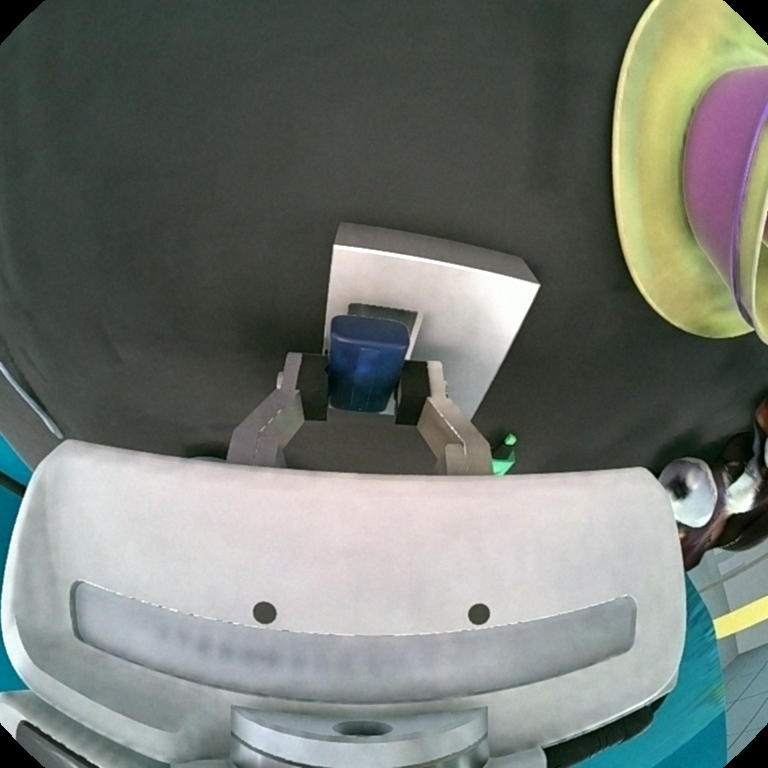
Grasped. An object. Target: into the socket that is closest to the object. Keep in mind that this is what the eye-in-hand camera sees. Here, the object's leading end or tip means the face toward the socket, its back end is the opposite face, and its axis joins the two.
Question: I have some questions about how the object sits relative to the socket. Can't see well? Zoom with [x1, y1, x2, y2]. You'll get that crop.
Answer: [260, 280, 450, 470]
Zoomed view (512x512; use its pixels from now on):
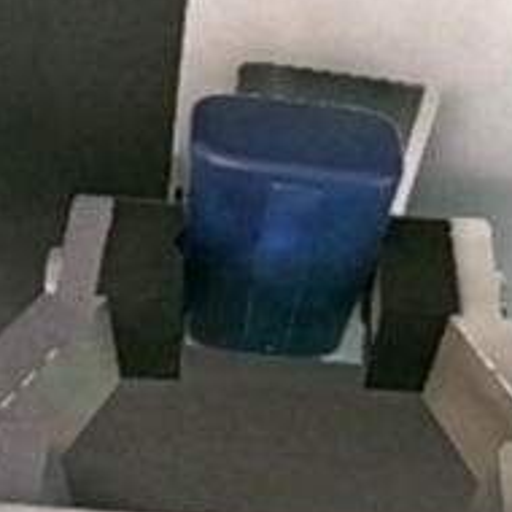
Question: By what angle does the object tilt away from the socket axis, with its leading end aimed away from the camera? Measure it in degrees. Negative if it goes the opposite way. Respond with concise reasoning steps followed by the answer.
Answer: If it were straight, the object would be seen about 41° from end-on
It's seen about 47° from end-on
Its back end leans 47 - 41 = 6° away from the camera, so its leading end points towards the camera
Final answer: -6
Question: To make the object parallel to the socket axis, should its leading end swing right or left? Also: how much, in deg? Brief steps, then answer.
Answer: Leading end at (278, 201)
10 mm back along its center line: (275, 259)
If it were straight, that would be at (275, 254)
The difference has a component of 0.5 px left
At about 7.96 px/mm, that's 0.5 / 7.96 = 0.1 mm
Its back end leans asin(0.1 / 10) = 1° that way, so its leading end points right
Final answer: left, 1°
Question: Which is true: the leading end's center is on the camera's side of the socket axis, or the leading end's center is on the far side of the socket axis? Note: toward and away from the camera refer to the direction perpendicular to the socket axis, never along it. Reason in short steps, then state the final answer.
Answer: Leading end at (278, 201), socket at (316, 189)
Gap along the axis ≈ 6.9 mm
Pushed straight in, it lands at (280, 169)
Its miss has a component of 18.9 px towards the camera
Scale that way ≈ 5.51 px/mm
Offset = 18.9 / 5.51 = 3.4 mm
Final answer: camera's side
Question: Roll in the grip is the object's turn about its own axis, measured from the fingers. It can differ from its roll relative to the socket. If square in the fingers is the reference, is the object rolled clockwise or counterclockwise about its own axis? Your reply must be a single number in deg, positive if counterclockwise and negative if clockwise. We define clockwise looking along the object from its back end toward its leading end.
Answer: -3
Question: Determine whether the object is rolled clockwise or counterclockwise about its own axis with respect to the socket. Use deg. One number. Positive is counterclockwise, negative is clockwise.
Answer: 1
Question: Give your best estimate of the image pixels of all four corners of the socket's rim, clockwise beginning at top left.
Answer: (239, 58), (442, 87), (379, 295), (211, 275)
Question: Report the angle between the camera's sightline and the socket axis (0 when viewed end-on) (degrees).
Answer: 40°
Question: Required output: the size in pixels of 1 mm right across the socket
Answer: 7.1
